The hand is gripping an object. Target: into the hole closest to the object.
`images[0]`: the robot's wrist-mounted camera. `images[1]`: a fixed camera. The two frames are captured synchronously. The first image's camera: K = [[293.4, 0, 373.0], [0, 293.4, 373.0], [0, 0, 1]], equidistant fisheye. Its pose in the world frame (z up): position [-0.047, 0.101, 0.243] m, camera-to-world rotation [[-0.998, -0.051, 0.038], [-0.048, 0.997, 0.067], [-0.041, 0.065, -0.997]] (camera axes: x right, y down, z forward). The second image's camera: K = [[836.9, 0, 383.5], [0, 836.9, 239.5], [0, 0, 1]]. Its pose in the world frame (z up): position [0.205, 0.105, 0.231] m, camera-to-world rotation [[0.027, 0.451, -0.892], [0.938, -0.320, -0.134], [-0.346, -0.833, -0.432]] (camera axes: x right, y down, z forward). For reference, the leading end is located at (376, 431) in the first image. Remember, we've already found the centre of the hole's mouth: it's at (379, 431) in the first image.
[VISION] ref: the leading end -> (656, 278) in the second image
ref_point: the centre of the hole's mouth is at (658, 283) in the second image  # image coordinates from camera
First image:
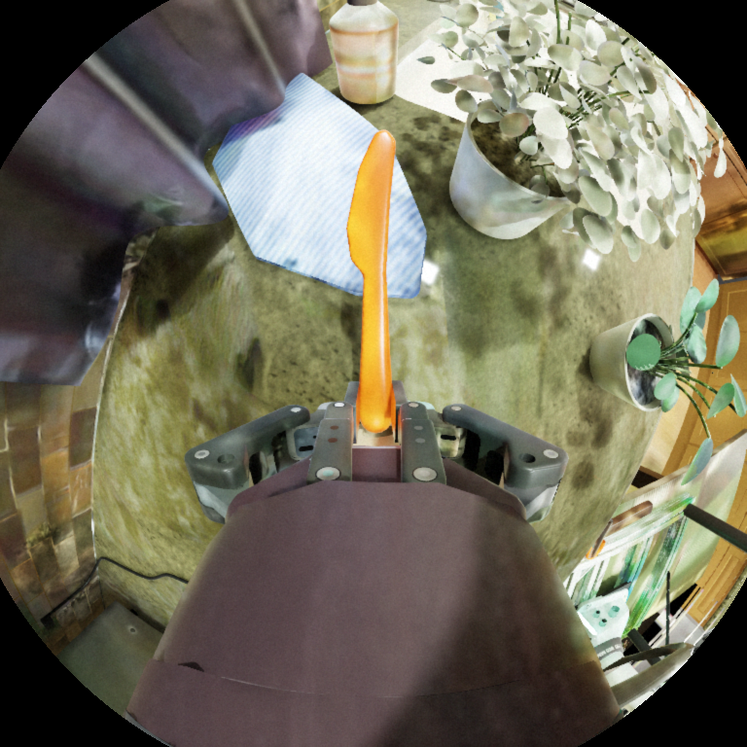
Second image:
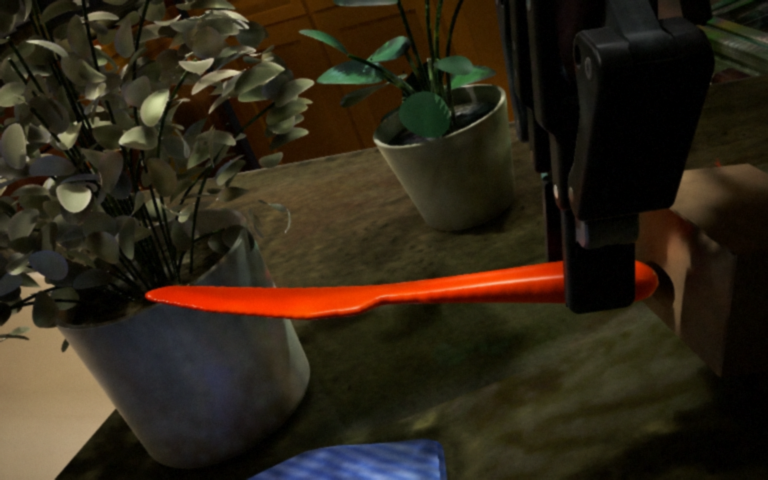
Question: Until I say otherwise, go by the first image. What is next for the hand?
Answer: Tilt the object's back end 5 deg to the left and 2 deg further from the camera, pivoting on its leading end. Move the object 2 mm to the right and 3 mm further from the camera. Then guide it straight in.
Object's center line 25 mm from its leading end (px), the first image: (375, 396)
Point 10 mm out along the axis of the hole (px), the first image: (377, 418)
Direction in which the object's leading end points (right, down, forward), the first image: [0.03, 0.92, 0.40]
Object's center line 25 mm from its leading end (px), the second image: (585, 282)
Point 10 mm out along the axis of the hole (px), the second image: (631, 287)
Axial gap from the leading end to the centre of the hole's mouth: 2 mm
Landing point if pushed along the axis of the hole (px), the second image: (661, 277)
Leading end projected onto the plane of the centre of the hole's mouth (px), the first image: (376, 434)
